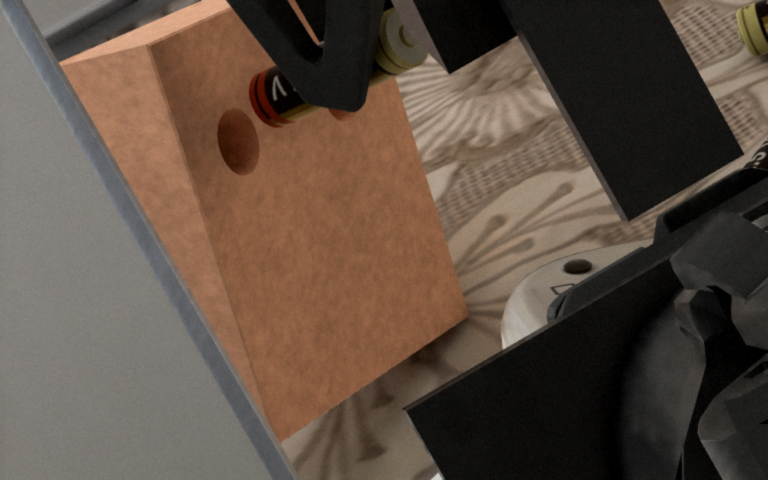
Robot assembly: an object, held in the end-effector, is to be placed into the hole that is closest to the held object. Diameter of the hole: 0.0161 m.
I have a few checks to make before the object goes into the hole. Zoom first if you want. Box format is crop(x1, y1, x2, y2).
crop(130, 0, 490, 360)
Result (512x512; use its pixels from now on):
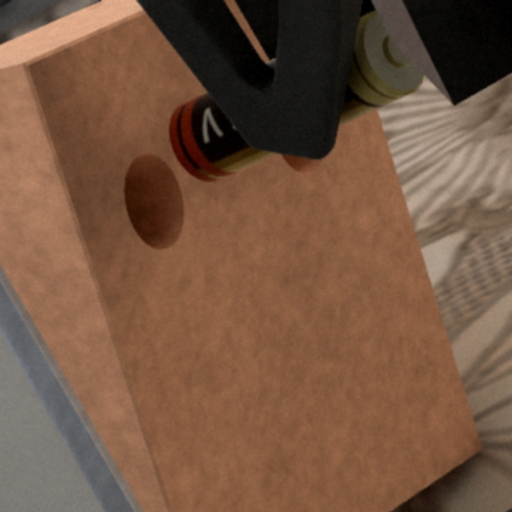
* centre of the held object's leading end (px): [199, 142]
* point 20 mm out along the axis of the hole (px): [251, 180]

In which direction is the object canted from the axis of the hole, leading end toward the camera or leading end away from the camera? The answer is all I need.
away

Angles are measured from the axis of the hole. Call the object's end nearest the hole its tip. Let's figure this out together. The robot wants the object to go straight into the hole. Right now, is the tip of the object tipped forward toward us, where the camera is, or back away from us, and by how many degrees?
Back away from us, 12 degrees.

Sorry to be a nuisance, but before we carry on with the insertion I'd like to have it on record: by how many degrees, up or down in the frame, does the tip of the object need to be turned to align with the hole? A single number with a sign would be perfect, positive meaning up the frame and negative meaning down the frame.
+8°

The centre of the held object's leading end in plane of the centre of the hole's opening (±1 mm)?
no
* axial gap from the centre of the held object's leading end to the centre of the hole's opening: 11.4 mm
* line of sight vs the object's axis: 44°
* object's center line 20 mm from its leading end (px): [277, 106]
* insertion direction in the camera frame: [-0.82, 0.16, 0.56]
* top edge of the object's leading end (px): [186, 101]
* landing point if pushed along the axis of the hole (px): [144, 154]
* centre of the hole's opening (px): [154, 201]
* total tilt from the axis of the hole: 14°
